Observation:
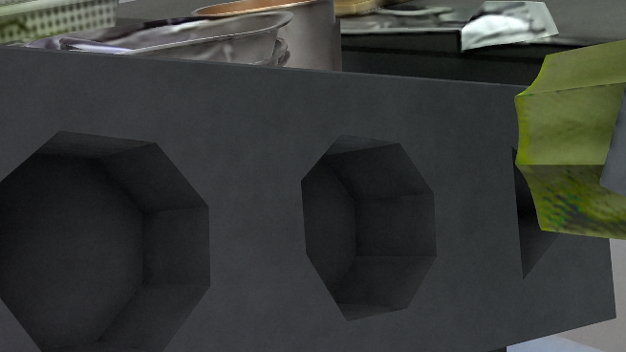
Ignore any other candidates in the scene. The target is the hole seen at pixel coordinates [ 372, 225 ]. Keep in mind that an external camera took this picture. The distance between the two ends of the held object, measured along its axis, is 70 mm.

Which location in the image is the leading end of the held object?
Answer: (559, 143)

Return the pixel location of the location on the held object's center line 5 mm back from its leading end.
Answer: (581, 143)

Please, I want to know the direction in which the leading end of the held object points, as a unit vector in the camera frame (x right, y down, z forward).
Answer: [-0.60, -0.01, 0.80]

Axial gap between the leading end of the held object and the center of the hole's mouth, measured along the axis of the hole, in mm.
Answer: 36 mm

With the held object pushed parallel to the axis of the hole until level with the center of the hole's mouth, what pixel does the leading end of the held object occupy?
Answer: (432, 161)

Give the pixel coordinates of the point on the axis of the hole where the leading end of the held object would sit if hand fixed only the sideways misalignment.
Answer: (500, 219)

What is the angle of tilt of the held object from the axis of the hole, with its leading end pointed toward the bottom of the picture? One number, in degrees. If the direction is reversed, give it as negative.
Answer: -5

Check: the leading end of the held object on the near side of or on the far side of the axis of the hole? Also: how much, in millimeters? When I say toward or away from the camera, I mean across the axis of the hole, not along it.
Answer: 23 mm to the far side

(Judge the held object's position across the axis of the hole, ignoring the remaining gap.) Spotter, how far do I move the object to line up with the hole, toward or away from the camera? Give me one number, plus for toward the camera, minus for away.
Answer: +23 mm
